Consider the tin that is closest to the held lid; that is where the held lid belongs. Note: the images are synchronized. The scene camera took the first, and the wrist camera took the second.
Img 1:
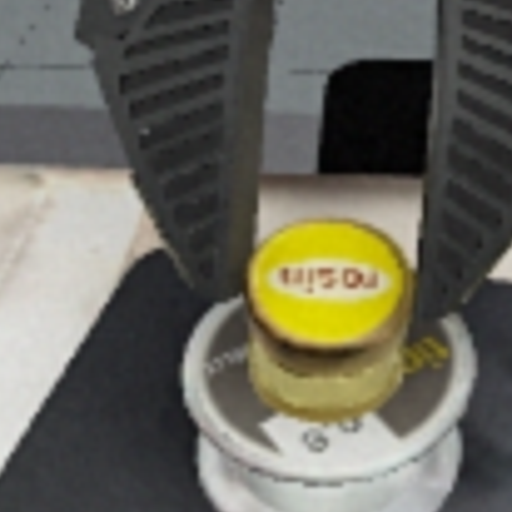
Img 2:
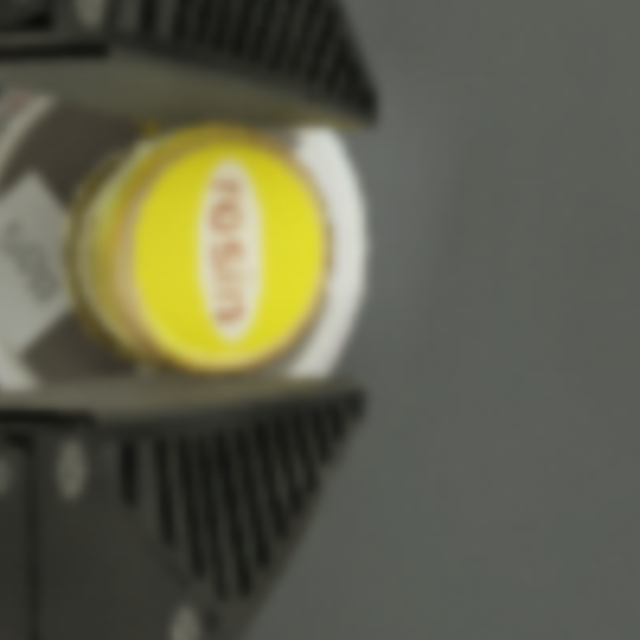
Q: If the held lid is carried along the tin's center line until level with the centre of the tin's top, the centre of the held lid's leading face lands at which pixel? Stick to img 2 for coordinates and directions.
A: (192,249)

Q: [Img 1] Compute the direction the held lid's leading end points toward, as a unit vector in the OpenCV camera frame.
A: [0.04, 0.70, 0.72]

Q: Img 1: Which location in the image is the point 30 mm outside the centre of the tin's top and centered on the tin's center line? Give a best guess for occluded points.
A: (325,198)

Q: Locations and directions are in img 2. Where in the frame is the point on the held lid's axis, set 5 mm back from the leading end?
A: (218,250)

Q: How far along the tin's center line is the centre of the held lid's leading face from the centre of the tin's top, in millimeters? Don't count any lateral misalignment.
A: 5.7 mm

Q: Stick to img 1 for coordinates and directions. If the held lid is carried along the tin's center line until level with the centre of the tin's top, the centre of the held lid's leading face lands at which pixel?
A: (329,326)

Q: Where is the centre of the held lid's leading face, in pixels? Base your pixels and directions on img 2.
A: (202,250)

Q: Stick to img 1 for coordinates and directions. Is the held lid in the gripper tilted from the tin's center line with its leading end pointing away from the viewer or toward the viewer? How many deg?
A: Away, 11 degrees

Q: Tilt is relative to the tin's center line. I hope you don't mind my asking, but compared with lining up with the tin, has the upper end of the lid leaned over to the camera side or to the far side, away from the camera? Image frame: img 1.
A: Camera side

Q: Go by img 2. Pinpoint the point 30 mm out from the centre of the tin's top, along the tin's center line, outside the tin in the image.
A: (248,259)

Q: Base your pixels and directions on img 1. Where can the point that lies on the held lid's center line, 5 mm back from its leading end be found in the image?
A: (329,289)

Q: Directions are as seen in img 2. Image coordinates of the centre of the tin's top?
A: (189,254)

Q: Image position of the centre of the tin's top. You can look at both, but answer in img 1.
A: (326,324)

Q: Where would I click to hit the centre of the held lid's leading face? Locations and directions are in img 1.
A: (329,304)
